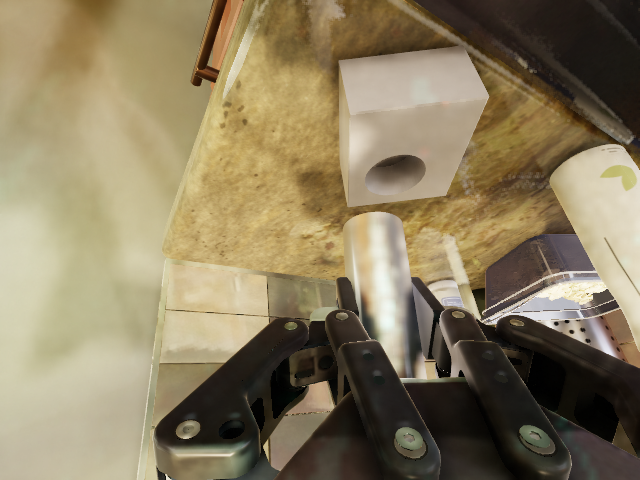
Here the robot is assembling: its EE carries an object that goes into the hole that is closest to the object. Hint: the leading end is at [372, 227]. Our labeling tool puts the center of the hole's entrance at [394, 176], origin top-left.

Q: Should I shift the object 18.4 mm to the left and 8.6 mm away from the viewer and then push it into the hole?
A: Not yet. That move goes the wrong way. Swing the object's tail end 5° to the right, pivoting on its leading end. Shift the object 18.4 mm to the right and 8.6 mm away from the viewer. Then guide it straight in.
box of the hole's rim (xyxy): [364, 154, 425, 195]
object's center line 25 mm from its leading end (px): [376, 271]
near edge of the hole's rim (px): [391, 156]
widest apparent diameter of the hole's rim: 63 px
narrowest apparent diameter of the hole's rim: 37 px
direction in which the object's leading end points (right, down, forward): [-0.02, -0.88, 0.48]
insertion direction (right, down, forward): [-0.10, -0.87, 0.49]
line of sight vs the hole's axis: 53°
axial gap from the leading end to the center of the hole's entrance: 34.7 mm
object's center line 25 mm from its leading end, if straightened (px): [381, 270]
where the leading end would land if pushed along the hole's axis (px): [361, 176]
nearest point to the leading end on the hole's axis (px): [408, 226]
